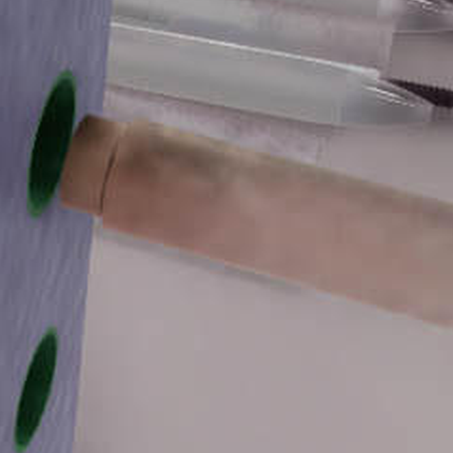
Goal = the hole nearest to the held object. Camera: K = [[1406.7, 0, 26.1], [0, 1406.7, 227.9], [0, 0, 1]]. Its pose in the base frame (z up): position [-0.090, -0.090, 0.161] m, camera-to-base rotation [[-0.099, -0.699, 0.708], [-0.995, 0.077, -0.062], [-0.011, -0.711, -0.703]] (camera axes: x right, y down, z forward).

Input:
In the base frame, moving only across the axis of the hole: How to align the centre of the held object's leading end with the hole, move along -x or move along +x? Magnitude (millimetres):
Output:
-x, 2 mm
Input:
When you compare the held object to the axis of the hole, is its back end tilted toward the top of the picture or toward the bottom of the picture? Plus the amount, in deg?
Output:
down, 2.4°
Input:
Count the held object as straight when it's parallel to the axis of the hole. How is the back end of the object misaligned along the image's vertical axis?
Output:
Tilted down
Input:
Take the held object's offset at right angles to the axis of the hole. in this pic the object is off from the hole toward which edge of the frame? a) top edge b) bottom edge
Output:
b
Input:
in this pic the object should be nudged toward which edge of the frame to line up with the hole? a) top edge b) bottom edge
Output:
a
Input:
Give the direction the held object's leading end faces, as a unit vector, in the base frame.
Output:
[0.46, 0.89, 0.03]
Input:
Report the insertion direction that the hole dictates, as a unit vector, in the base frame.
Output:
[0.44, 0.90, 0.00]
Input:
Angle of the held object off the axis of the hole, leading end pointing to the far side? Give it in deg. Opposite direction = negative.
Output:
-0.3
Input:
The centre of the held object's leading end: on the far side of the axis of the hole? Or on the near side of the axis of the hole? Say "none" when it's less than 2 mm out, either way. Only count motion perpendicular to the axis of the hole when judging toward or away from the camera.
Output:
far side
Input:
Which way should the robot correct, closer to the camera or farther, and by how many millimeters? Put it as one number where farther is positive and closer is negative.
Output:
-4 mm
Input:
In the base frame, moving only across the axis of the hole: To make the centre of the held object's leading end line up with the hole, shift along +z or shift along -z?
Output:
+z
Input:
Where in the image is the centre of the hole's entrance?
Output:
x=52, y=144
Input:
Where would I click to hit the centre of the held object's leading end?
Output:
x=76, y=160
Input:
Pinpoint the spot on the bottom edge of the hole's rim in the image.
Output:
x=36, y=210
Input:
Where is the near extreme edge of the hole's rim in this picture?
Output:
x=35, y=139
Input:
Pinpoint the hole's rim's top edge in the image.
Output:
x=68, y=77
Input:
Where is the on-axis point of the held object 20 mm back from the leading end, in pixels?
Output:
x=281, y=218
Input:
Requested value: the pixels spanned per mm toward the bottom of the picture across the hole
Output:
10.8
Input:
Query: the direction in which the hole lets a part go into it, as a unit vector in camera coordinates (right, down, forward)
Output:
[-0.94, -0.24, 0.25]
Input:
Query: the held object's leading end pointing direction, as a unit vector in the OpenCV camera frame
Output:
[-0.93, -0.28, 0.25]
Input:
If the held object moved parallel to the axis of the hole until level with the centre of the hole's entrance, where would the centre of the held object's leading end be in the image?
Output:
x=59, y=156
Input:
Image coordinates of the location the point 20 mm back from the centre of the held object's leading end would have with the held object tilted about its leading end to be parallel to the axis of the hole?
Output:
x=283, y=209
